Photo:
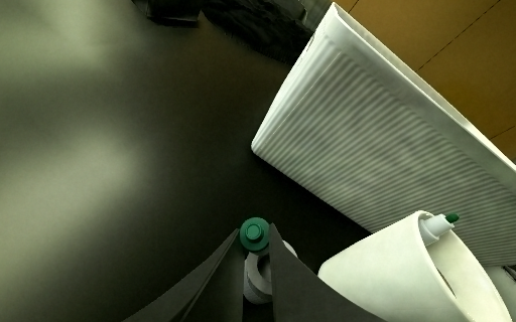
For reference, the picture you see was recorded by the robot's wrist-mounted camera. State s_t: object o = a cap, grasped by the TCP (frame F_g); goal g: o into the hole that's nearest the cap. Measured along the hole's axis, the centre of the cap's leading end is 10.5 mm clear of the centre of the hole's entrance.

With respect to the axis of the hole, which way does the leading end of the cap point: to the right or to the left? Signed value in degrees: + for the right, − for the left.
+9

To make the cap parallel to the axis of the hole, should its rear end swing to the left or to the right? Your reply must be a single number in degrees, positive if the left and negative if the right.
-9

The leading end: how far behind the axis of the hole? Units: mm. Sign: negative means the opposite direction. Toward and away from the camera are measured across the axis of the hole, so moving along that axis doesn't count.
+8.5

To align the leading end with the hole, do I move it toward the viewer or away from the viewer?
Toward

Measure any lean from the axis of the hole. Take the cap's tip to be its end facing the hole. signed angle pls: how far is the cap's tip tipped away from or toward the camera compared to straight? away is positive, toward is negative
+9°

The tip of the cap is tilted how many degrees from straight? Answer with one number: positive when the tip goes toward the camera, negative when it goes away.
-9°
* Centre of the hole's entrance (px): (272, 263)
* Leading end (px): (260, 242)
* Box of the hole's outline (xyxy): [257, 247, 288, 282]
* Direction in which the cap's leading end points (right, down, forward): [0.16, 0.55, 0.82]
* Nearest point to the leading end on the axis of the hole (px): (274, 259)
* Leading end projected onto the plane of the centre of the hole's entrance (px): (260, 247)
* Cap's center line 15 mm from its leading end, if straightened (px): (261, 233)
